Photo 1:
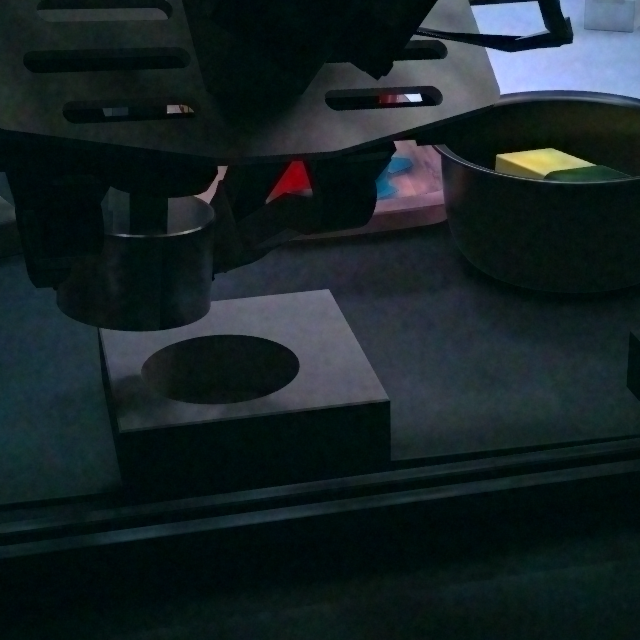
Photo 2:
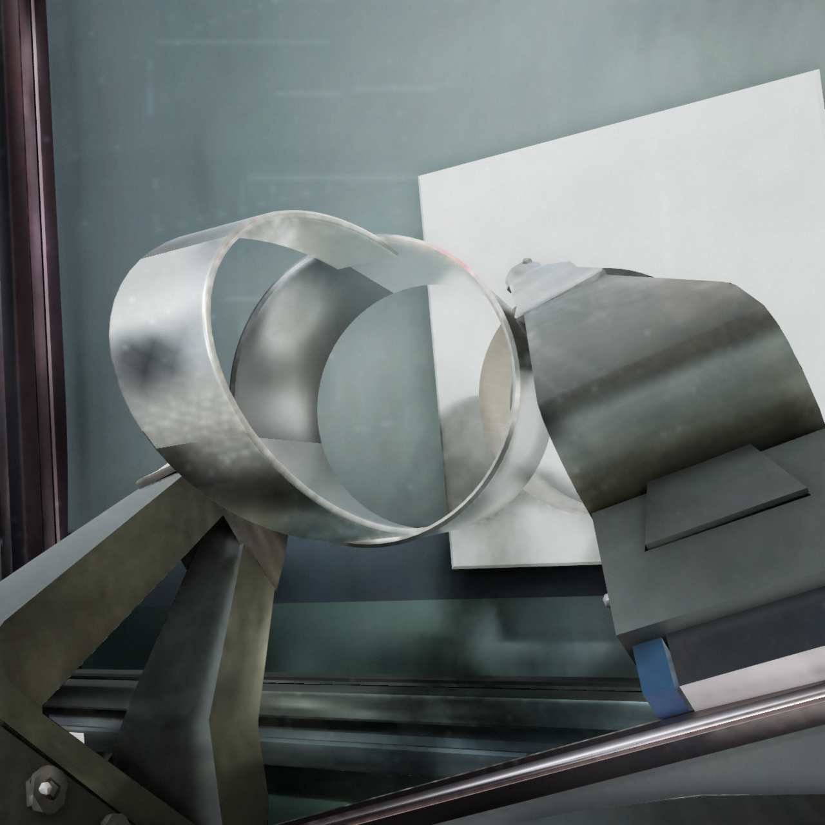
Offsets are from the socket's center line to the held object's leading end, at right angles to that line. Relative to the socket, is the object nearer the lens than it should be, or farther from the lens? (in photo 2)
Farther
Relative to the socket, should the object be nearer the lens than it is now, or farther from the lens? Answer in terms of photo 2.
Nearer
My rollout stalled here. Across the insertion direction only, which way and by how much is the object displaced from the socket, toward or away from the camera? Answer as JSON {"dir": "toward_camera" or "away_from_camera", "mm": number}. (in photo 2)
{"dir": "away_from_camera", "mm": 25.5}
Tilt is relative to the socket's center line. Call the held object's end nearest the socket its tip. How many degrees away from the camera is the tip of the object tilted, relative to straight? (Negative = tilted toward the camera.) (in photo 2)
5.3°
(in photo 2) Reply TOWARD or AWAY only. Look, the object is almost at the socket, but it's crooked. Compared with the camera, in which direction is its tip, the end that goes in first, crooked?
AWAY
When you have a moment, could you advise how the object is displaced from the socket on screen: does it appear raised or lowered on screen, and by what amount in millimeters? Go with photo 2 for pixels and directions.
Lowered, 9.4 mm
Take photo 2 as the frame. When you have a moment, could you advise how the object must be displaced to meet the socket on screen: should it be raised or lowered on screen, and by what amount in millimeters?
Raised, 9.4 mm
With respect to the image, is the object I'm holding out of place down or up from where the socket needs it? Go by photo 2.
down
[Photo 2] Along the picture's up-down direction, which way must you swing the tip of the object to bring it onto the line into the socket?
Upward
